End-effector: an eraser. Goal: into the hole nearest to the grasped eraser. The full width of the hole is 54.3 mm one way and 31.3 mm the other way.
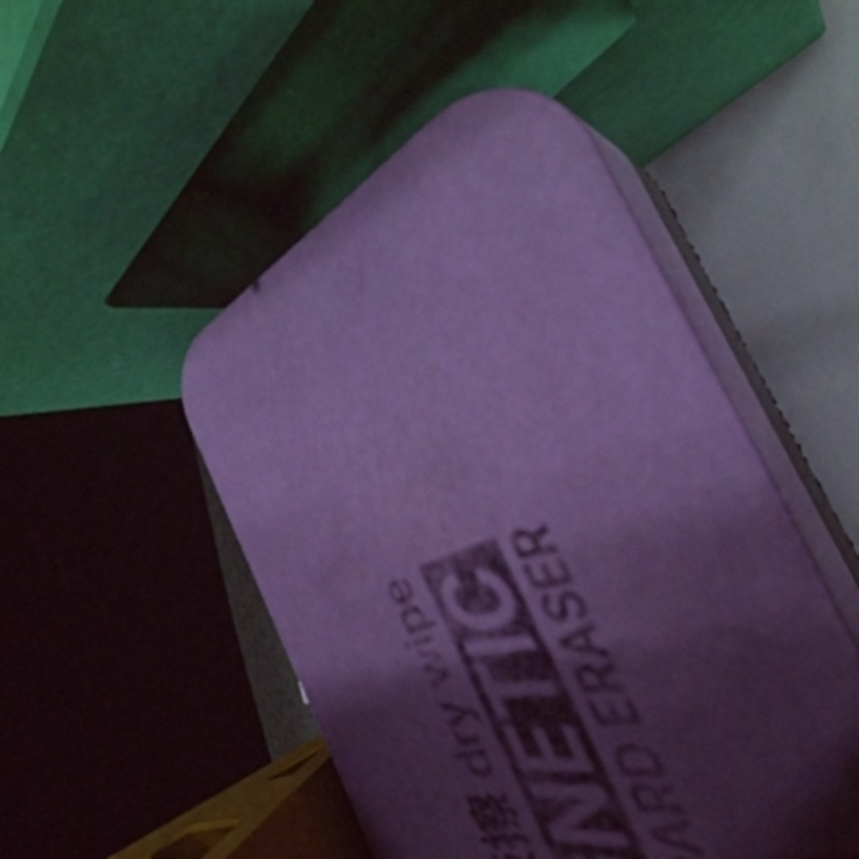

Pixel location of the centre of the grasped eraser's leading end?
(384, 238)
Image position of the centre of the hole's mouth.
(353, 171)
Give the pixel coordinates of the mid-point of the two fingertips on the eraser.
(620, 680)
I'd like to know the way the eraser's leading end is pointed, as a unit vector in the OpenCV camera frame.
[-0.43, -0.90, 0.10]
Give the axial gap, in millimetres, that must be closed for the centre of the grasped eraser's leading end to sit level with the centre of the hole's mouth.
6 mm
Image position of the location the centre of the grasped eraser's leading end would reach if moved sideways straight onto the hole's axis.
(375, 220)
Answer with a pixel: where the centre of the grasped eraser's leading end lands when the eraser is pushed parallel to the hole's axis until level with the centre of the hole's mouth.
(363, 192)
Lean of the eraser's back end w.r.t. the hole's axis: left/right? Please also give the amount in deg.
1.3° right
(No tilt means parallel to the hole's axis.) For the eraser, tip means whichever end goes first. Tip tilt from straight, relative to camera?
3.2° toward the camera.
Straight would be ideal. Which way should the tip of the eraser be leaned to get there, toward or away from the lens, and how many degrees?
Away from the lens, 3.2°
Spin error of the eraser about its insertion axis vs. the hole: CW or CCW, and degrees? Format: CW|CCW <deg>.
CW 5.6
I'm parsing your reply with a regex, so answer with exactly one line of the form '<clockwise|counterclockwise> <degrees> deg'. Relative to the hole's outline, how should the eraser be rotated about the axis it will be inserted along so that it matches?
counterclockwise 5.6 deg
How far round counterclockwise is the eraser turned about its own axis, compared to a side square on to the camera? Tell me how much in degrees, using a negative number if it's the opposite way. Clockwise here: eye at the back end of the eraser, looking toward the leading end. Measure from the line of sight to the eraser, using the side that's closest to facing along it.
+27.9
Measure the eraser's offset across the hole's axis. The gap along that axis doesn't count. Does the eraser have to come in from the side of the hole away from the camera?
Yes
